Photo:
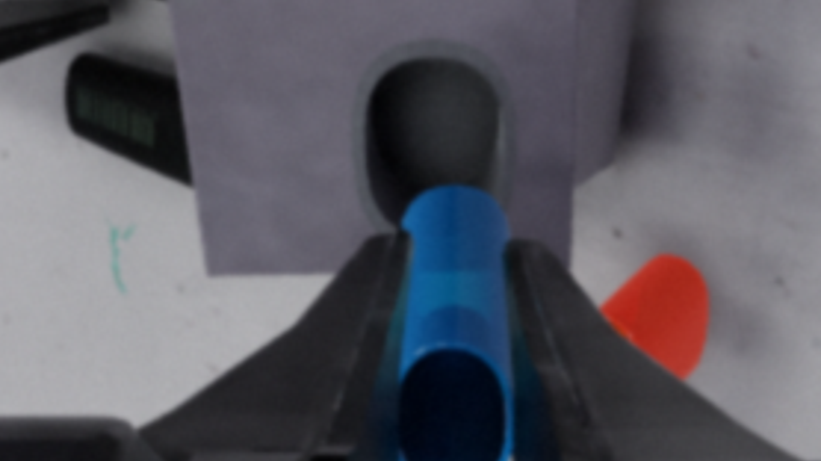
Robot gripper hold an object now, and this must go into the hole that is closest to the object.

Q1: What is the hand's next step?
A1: Swing the object's tail end 2° towards the camera, pivoting on its leading end. Move the object 3.4 mm left and 5.6 mm towards the camera. Then guide it straight in.
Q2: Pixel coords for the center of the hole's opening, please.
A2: (434, 150)
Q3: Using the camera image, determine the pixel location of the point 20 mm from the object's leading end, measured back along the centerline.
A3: (453, 361)
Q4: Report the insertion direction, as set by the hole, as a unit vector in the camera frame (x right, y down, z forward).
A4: [-0.02, -0.43, 0.90]
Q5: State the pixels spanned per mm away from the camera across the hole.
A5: 5.4
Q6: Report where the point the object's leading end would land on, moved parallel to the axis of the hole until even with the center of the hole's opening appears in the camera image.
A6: (455, 181)
